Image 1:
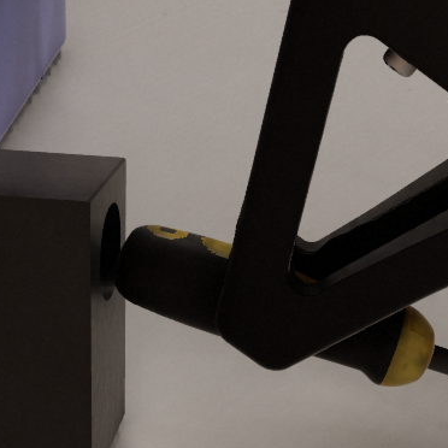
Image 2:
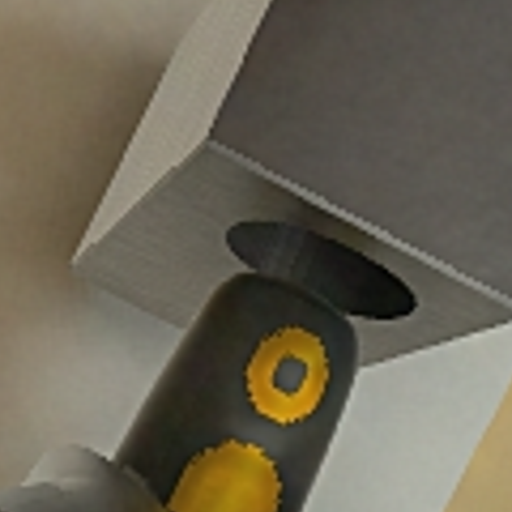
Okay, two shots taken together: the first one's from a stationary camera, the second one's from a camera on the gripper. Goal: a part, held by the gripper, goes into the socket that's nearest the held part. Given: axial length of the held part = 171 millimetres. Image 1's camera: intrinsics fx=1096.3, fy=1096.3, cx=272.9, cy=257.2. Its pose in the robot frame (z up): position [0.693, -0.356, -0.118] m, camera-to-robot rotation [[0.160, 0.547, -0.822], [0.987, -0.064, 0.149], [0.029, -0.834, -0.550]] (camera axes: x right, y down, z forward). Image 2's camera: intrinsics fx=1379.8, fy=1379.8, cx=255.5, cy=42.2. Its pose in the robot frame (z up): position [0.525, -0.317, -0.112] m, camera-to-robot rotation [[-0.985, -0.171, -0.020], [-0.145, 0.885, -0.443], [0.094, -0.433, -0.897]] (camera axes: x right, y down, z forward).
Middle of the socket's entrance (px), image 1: (110, 251)
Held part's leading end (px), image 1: (119, 255)
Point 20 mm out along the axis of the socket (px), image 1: (213, 258)
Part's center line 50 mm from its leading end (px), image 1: (365, 335)
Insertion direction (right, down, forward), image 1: [-1.00, -0.07, 0.06]
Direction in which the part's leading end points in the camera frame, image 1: [-0.95, -0.31, -0.02]
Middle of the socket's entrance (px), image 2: (319, 271)
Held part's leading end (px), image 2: (304, 288)
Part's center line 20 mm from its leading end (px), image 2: (203, 491)
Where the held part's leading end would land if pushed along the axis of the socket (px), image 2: (312, 270)
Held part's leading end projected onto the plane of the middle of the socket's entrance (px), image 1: (110, 255)
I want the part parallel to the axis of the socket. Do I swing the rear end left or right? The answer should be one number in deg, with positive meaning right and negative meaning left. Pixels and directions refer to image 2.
4.3
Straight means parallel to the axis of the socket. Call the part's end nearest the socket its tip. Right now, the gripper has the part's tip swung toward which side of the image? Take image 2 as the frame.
Right
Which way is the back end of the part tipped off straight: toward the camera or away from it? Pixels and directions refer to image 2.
The back end is tipped away from the camera.
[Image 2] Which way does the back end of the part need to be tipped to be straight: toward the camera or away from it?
The back end needs to be tipped toward the camera.
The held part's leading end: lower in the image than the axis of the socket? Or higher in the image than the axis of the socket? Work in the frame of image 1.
Lower
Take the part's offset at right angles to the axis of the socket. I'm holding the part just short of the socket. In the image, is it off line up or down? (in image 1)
down
